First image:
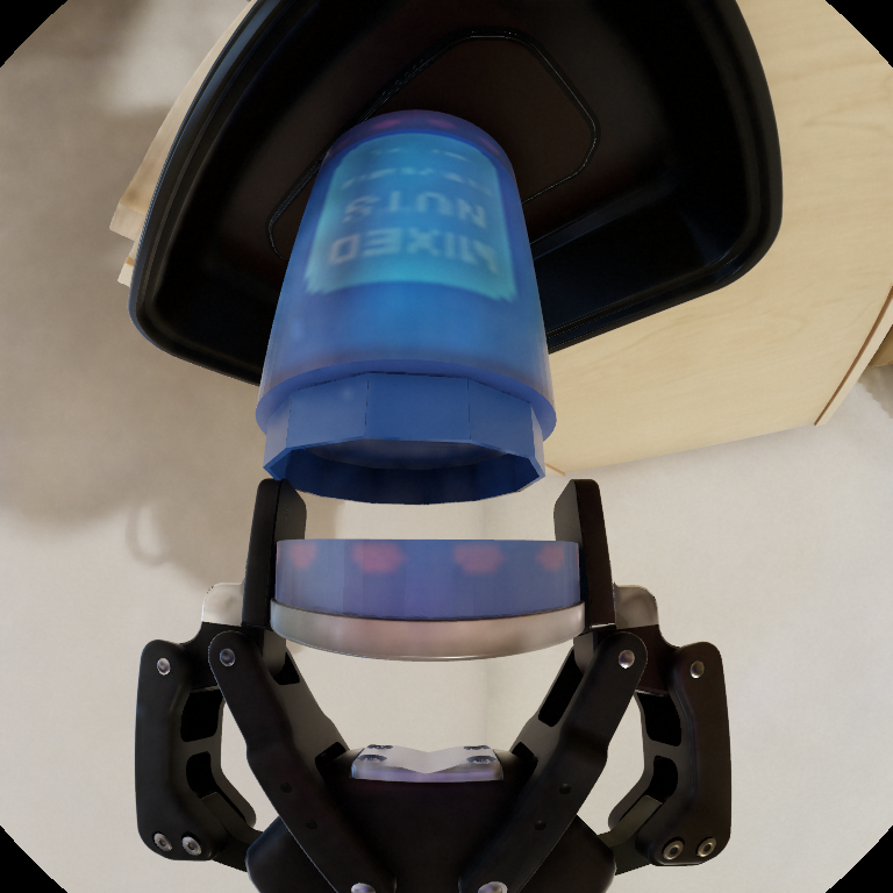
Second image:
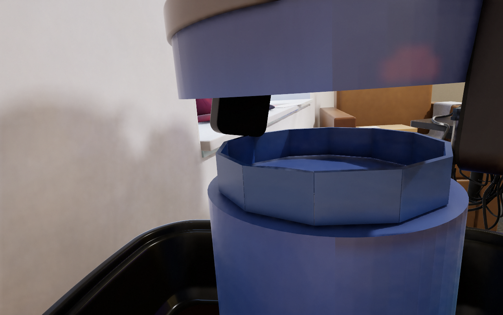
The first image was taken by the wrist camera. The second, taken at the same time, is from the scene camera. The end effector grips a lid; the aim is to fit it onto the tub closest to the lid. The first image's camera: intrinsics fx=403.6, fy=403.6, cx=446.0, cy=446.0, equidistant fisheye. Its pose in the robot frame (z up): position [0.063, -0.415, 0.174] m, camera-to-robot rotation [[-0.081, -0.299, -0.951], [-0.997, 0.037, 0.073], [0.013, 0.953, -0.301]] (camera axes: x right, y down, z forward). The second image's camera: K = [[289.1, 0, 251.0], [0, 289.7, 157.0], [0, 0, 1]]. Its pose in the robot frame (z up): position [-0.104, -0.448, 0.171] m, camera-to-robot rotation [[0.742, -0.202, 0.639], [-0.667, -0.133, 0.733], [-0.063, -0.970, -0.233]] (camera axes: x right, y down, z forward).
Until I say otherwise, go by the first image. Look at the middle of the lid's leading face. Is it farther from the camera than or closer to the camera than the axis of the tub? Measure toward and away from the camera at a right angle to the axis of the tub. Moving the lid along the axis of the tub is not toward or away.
Farther
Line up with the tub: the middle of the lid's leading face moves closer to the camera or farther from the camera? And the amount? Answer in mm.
7.1 mm closer
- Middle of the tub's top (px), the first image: [404, 483]
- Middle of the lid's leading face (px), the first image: [427, 550]
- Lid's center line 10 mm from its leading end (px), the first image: [427, 590]
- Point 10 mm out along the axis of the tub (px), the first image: [404, 524]
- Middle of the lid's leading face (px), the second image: [320, 89]
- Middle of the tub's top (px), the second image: [324, 141]
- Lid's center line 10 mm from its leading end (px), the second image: [319, 49]
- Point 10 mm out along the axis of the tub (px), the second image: [323, 108]
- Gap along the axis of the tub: 15.6 mm
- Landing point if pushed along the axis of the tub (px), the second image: [320, 147]
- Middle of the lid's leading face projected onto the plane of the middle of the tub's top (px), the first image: [427, 489]
